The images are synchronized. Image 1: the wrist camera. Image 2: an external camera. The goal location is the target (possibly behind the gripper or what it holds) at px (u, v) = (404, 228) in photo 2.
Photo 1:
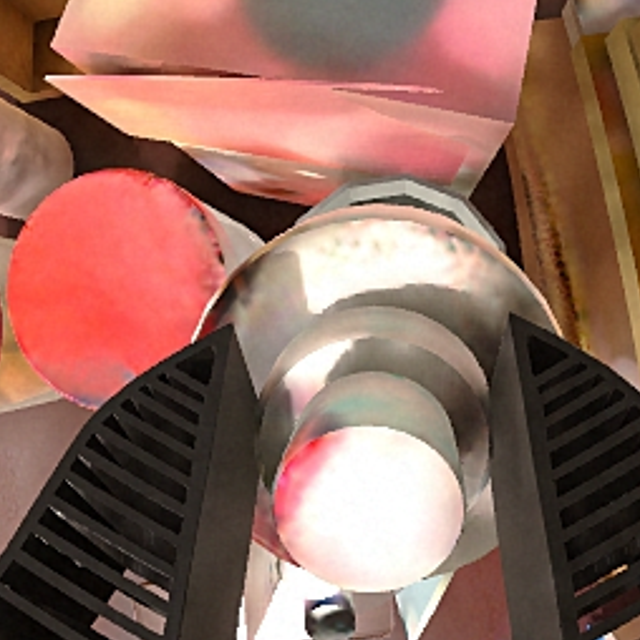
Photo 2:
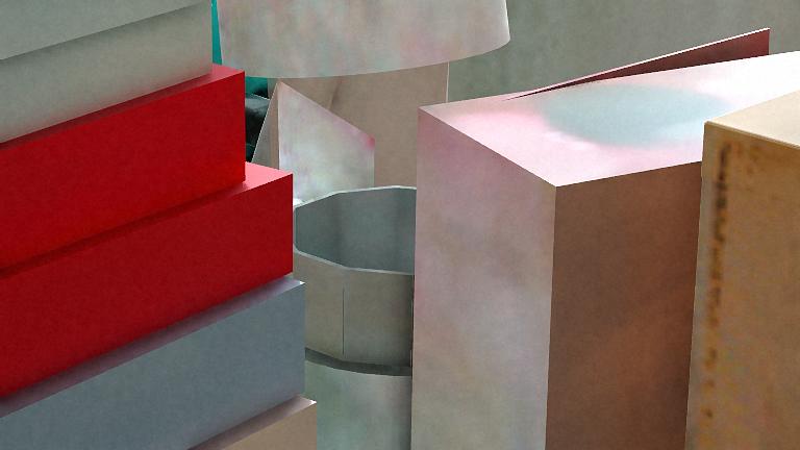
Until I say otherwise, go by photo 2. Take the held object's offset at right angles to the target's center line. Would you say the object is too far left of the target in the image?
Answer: Yes
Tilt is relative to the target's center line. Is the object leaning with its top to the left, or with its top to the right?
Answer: Top to the left
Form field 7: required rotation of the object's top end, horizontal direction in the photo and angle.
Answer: Right, 7°
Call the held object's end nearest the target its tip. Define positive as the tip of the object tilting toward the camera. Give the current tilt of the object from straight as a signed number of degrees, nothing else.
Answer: 8
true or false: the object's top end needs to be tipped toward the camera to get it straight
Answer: true
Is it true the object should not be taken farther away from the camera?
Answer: Yes
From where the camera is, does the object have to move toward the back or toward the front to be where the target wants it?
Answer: front
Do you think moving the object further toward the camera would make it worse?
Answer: No
